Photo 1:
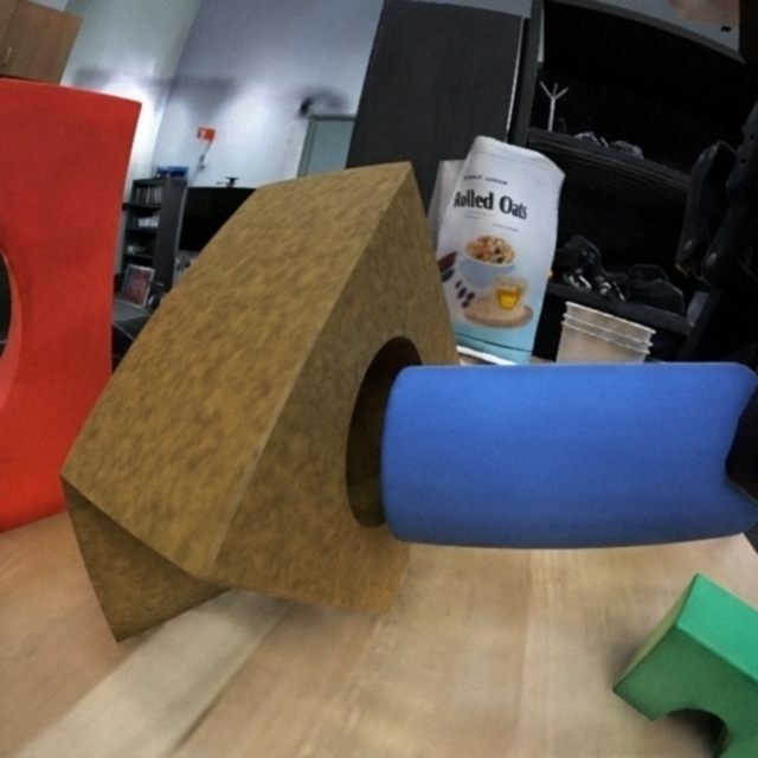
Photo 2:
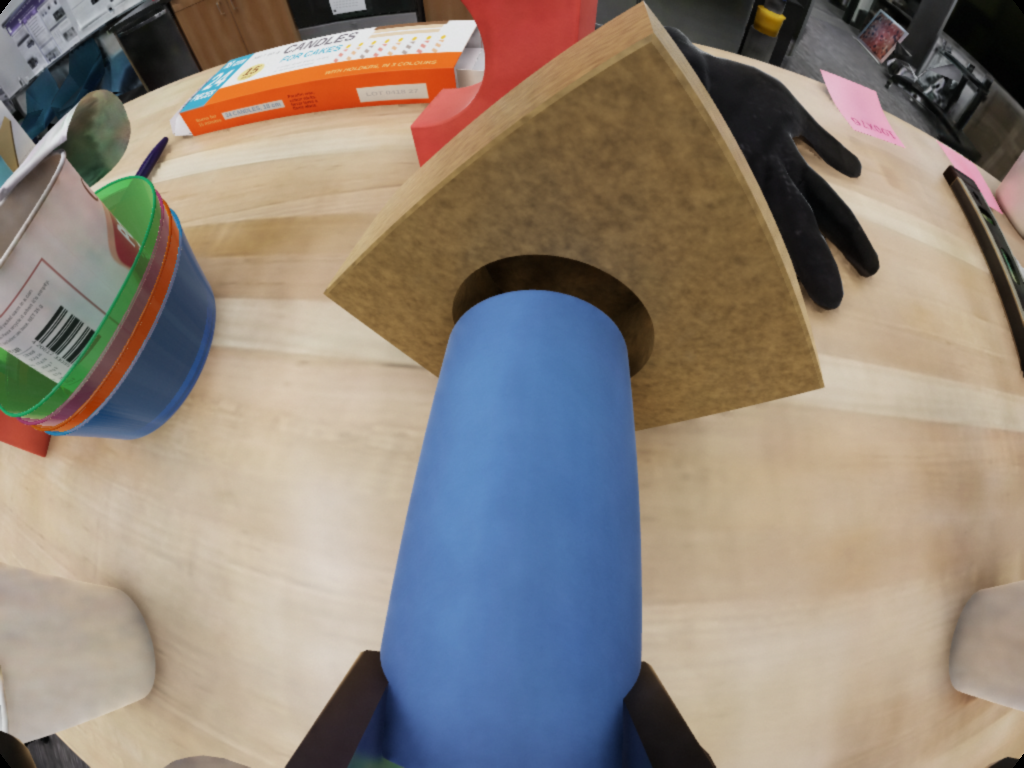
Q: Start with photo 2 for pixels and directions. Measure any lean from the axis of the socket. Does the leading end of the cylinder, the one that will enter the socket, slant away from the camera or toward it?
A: away
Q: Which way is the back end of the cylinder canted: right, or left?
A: It's canted right.
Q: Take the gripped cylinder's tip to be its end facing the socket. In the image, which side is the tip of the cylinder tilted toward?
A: Left
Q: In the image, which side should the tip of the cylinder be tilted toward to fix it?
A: Right
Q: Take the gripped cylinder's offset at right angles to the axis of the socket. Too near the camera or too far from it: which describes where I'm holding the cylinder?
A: Too far from it.
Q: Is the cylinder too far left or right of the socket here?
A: left
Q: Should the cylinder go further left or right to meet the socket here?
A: right
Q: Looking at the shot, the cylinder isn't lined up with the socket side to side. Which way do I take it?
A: Right
